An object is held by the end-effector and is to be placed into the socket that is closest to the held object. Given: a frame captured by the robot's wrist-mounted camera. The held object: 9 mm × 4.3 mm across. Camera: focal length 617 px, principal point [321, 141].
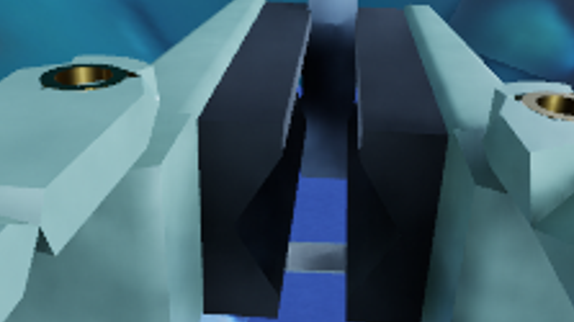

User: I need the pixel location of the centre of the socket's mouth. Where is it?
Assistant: [316, 257]
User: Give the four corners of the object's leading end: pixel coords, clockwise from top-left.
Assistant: [302, 166], [347, 169], [347, 179], [300, 177]
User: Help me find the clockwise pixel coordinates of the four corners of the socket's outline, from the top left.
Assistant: [287, 243], [346, 245], [346, 271], [285, 269]
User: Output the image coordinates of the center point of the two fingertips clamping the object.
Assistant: [330, 73]
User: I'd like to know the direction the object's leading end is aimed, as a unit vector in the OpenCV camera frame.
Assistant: [-0.04, 0.90, 0.44]
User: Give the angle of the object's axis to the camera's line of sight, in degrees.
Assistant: 61
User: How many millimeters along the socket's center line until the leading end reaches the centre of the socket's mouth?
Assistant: 23 mm
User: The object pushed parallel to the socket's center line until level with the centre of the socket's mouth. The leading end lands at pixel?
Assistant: [319, 265]
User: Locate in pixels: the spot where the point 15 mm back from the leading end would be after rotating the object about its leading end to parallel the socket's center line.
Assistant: [328, 99]
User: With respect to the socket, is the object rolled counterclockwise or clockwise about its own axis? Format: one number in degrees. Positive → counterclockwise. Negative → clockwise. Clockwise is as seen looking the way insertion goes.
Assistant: -2
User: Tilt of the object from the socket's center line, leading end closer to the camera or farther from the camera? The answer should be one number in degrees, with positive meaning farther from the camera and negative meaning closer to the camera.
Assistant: -8
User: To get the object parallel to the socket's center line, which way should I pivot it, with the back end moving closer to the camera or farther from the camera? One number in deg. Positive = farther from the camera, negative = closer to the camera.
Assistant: -8
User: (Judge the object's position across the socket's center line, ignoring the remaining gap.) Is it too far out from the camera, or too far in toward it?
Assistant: Too far in toward the camera, 2 mm.
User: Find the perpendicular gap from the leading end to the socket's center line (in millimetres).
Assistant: 2
